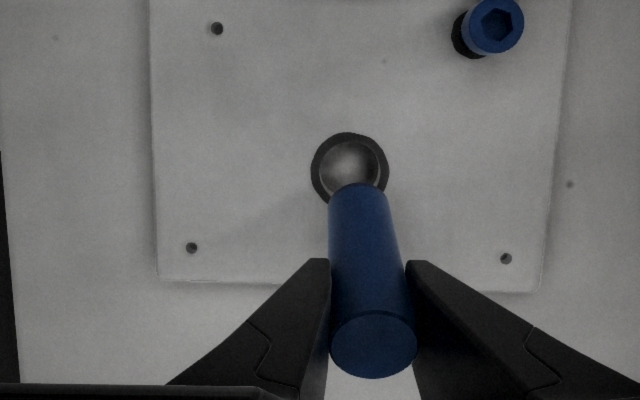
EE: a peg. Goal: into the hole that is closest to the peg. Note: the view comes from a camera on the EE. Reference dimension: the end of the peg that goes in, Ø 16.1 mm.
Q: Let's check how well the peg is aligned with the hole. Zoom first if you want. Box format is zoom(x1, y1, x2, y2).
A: zoom(250, 120, 530, 400)
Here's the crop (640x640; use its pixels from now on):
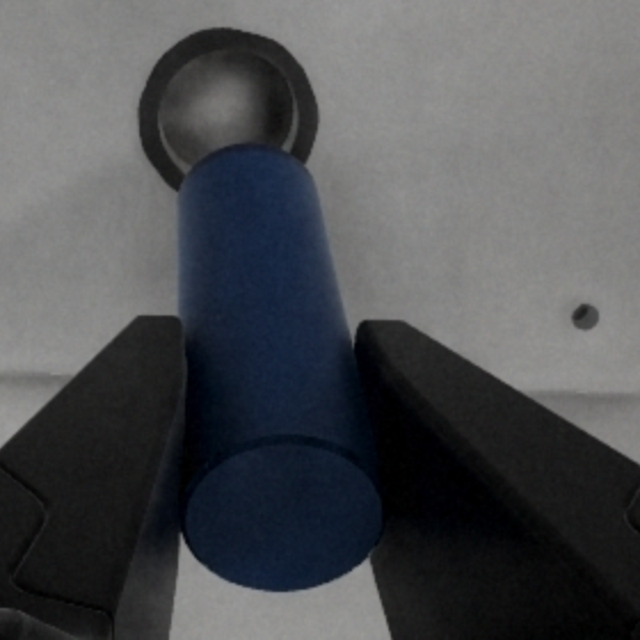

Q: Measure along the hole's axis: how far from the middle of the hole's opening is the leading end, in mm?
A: Unclear from nearly end-on: about 3 to 19 mm. A look from the side would help.
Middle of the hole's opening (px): [228, 120]

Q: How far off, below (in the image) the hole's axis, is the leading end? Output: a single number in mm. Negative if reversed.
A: +7.7

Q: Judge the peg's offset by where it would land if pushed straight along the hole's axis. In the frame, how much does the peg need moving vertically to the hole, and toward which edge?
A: 7.7 mm, toward the top edge
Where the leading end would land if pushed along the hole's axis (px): [242, 182]
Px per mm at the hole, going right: 8.2
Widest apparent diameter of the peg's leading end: 143 px
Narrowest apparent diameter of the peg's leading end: 124 px
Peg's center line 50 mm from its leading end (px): [284, 518]

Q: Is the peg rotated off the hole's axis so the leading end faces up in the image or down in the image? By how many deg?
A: Up, 17°

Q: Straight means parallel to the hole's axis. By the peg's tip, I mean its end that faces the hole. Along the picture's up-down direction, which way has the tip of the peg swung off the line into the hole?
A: Upward
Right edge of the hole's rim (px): [299, 120]
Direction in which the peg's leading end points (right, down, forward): [0.01, -0.47, 0.89]

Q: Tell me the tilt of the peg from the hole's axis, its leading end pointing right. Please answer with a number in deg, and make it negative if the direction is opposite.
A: -1
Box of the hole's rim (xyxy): [158, 49, 299, 189]

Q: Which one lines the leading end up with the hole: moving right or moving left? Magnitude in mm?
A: Left, 1.8 mm

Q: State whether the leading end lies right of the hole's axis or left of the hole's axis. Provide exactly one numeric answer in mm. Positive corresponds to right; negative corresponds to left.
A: +1.8
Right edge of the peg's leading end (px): [318, 204]
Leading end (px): [247, 204]
